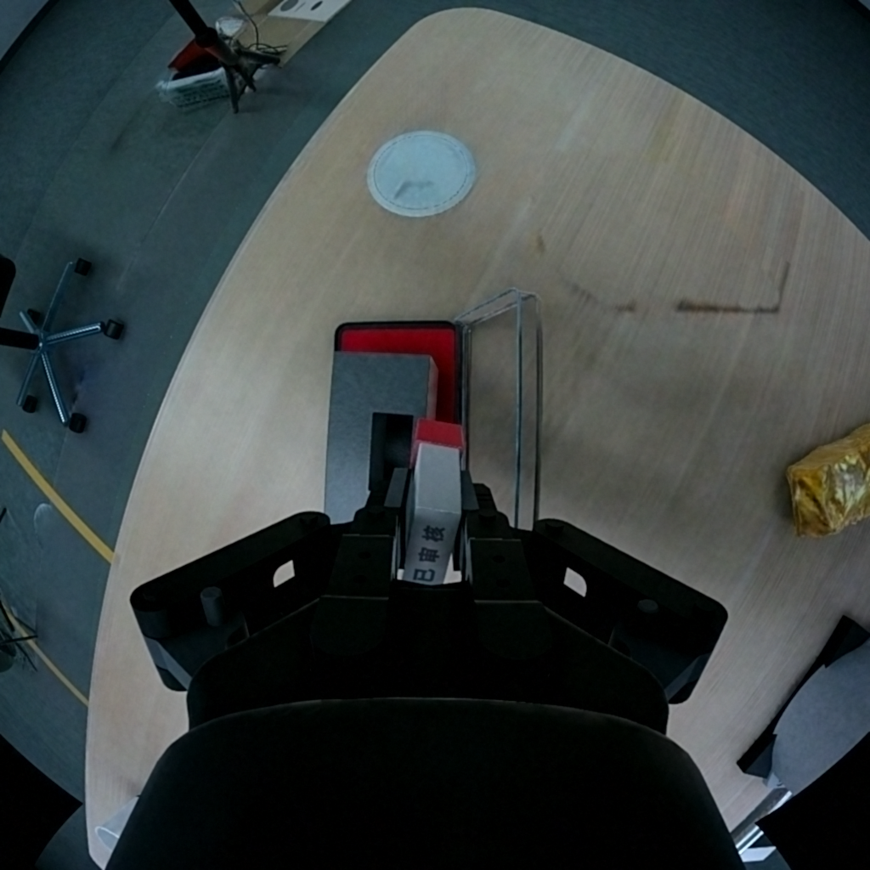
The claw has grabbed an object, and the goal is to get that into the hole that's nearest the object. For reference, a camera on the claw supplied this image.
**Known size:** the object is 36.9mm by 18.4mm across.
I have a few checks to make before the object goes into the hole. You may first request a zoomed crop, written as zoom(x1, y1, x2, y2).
zoom(300, 330, 560, 590)
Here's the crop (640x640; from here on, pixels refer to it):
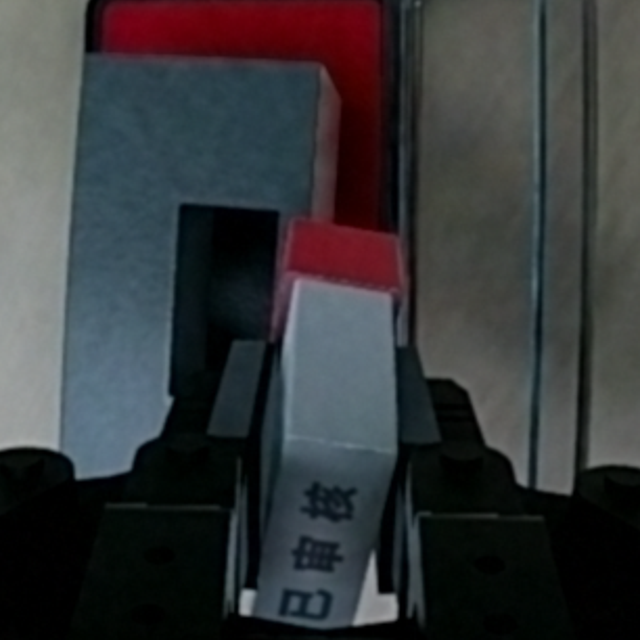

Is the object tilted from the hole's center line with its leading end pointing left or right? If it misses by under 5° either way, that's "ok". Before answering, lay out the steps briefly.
Leading end at [326, 321]
50 mm back along its center line: [319, 489]
If it were straight, that would be at [295, 352]
The difference has a component of 21.3 px right
At about 7.51 px/mm, that's 21.3 / 7.51 = 2.8 mm
Its rear end leans asin(2.8 / 50) = 3° that way, so its leading end points left
So: ok

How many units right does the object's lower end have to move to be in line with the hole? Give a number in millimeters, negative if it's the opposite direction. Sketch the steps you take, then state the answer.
Leading end at [326, 321], hole at [222, 304]
Gap along the axis ≈ 15.8 mm
Pushed straight in, it lands at [333, 314]
Its miss has a component of 110.8 px right
Scale that way ≈ 5.17 px/mm
Offset = 110.8 / 5.17 = 21.4 mm
So: -21.4

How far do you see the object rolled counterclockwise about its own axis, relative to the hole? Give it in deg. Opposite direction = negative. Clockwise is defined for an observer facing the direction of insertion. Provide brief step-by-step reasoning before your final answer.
Across its leading end, its midline runs from [275, 312] to [377, 329]
Matched to the hole, that would run from [274, 318] to [378, 323]
So it's rolled about 7° clockwise
So: -7

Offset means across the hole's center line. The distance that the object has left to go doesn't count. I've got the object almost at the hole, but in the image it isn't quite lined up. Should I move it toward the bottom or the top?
top

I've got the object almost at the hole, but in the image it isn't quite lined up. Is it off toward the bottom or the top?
bottom

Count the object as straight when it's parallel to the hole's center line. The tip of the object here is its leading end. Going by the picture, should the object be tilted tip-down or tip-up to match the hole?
tip-down
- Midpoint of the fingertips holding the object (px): [322, 421]
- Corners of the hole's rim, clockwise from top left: [179, 202], [279, 209], [266, 406], [167, 397]
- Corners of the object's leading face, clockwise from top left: [292, 216], [398, 235], [357, 416], [259, 400]
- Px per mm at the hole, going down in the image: 5.2
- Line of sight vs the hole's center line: 11°
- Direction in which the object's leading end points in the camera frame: [0.01, -0.40, 0.91]
